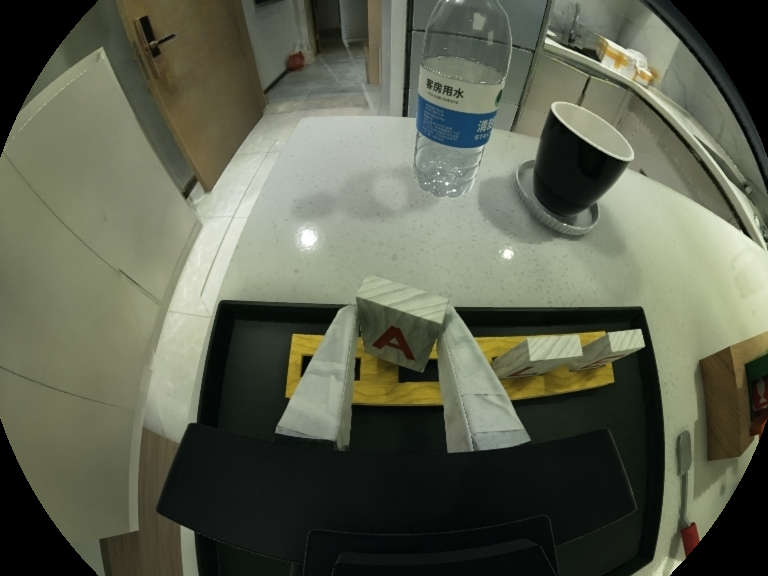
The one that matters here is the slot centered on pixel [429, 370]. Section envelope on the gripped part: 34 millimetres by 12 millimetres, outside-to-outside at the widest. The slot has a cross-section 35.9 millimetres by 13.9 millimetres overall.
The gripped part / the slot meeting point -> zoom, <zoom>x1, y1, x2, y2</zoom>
<zoom>280, 240, 480, 440</zoom>
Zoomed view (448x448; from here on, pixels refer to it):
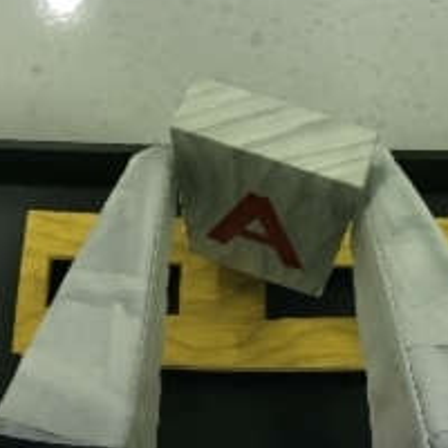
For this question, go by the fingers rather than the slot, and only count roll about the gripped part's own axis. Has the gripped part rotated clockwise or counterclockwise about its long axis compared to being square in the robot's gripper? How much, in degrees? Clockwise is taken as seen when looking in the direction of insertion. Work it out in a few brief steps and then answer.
Across its leading end, its midline runs from [196, 232] to [327, 277]
Square in the fingers, that would run from [191, 252] to [330, 255]
So it's rolled about 19° clockwise
Final answer: 19 deg clockwise
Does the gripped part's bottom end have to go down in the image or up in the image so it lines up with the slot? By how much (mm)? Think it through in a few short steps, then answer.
Leading end at [260, 254], slot at [334, 291]
Gap along the axis ≈ 12.4 mm
Pushed straight in, it lands at [258, 266]
Its miss has a component of 27.0 px up in the image
Scale that way ≈ 3.71 px/mm
Offset = 27.0 / 3.71 = 7.3 mm
Final answer: 7.3 mm down
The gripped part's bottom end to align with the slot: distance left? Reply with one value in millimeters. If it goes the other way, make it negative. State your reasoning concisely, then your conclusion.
Leading end at [260, 254], slot at [334, 291]
Gap along the axis ≈ 12.4 mm
Pushed straight in, it lands at [258, 266]
Its miss has a component of 74.5 px left
Scale that way ≈ 3.81 px/mm
Offset = 74.5 / 3.81 = 19.6 mm
Final answer: -19.6
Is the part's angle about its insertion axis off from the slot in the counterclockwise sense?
No.
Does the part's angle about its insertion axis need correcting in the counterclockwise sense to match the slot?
Yes.
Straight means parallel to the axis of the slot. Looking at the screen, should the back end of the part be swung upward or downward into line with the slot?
downward
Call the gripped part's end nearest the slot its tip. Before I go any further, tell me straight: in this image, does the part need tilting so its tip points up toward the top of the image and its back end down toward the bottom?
Yes
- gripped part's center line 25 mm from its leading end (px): [265, 210]
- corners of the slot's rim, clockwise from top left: [264, 265], [399, 264], [402, 316], [264, 318]
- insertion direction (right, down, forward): [0.00, 0.46, 0.89]
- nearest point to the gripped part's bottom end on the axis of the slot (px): [341, 282]
